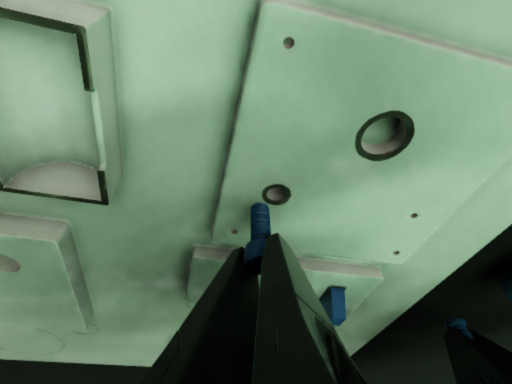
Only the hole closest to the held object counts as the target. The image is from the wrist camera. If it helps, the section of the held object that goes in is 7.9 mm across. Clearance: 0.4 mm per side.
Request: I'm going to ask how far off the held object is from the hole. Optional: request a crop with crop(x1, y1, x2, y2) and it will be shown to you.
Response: crop(200, 160, 310, 270)
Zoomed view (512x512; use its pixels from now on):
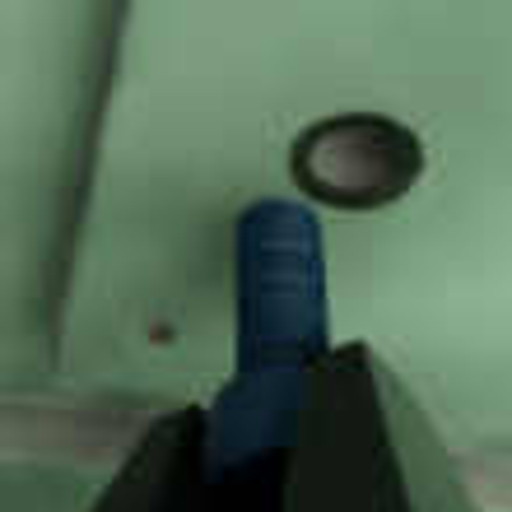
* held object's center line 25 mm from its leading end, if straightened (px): [289, 459]
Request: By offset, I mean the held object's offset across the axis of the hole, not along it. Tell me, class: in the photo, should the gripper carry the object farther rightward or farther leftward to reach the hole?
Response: It should carry it farther rightward.
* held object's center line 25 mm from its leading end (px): [287, 462]
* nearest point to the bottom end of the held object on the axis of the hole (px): [362, 223]
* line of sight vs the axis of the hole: 44°
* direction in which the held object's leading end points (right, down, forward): [-0.02, -0.69, 0.72]
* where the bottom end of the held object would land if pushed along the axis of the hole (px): [275, 166]
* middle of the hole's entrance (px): [355, 162]
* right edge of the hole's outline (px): [402, 158]
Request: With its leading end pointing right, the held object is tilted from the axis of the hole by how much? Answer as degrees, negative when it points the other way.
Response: 0
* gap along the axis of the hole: 8.1 mm
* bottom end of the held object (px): [278, 227]
